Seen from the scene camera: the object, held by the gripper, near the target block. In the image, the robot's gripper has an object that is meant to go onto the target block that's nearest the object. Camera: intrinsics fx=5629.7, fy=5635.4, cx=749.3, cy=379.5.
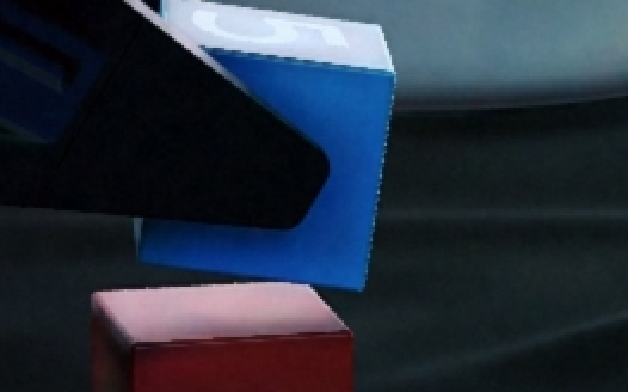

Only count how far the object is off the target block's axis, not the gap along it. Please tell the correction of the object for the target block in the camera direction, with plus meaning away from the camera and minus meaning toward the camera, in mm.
+3.4 mm

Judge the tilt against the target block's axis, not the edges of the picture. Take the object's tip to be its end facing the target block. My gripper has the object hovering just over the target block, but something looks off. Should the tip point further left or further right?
Further right.

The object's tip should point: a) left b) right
b

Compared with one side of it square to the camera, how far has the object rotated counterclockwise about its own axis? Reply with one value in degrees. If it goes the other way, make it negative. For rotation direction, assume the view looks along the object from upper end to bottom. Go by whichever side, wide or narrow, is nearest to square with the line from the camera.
4.5
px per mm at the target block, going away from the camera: 1.9

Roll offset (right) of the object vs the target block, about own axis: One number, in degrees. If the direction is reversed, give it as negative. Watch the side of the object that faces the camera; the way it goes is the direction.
-9.3
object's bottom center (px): (245, 251)
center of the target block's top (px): (220, 310)
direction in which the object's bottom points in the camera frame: [-0.16, 0.95, 0.25]

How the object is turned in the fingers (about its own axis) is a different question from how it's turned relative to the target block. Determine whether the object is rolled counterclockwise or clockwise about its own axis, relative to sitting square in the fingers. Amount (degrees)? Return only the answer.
clockwise, 1.6 deg
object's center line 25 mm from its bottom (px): (271, 68)
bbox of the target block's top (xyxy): [88, 277, 355, 344]
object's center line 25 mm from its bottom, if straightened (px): (245, 66)
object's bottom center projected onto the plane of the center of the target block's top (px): (245, 316)
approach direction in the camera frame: [-0.02, 0.97, 0.26]
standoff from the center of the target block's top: 9.0 mm
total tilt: 8.0 deg
